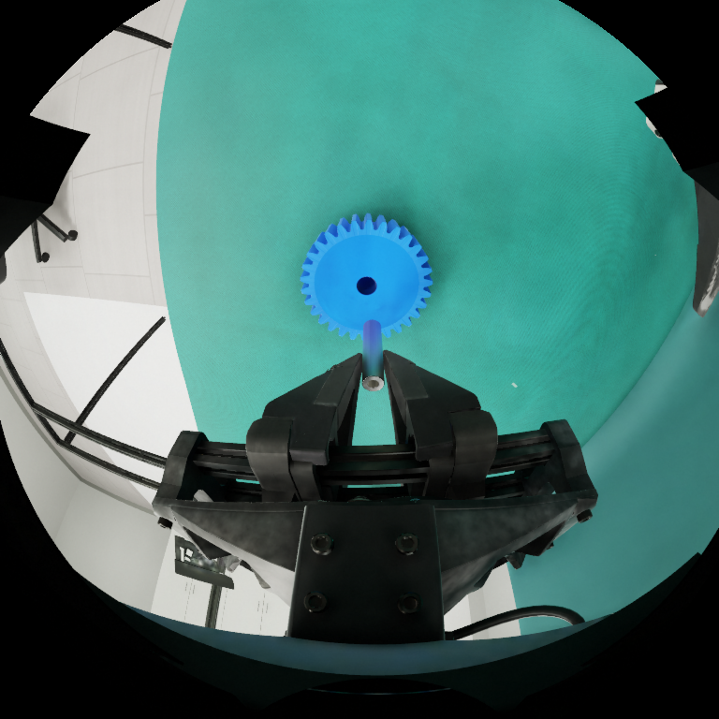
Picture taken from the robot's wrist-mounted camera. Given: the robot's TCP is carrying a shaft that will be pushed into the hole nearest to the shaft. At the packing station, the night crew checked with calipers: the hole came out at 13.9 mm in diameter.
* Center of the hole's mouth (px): (366, 286)
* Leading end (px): (372, 326)
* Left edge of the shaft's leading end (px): (363, 327)
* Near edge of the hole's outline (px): (366, 277)
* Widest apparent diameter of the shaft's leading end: 18 px
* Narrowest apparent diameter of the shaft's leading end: 15 px
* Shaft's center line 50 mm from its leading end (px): (373, 379)
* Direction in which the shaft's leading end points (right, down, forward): [0.02, -0.66, 0.75]
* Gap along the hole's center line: 28 mm
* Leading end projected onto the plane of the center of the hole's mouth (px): (371, 307)
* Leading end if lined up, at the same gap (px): (367, 302)
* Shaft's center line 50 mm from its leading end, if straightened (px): (374, 376)

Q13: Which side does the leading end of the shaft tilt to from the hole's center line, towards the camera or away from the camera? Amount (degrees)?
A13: Towards, 3°

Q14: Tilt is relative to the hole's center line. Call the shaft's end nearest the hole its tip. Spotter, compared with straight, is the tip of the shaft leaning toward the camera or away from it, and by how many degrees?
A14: Toward the camera, 3°

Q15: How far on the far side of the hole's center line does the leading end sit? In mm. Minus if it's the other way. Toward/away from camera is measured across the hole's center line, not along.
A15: 18
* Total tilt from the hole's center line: 3°
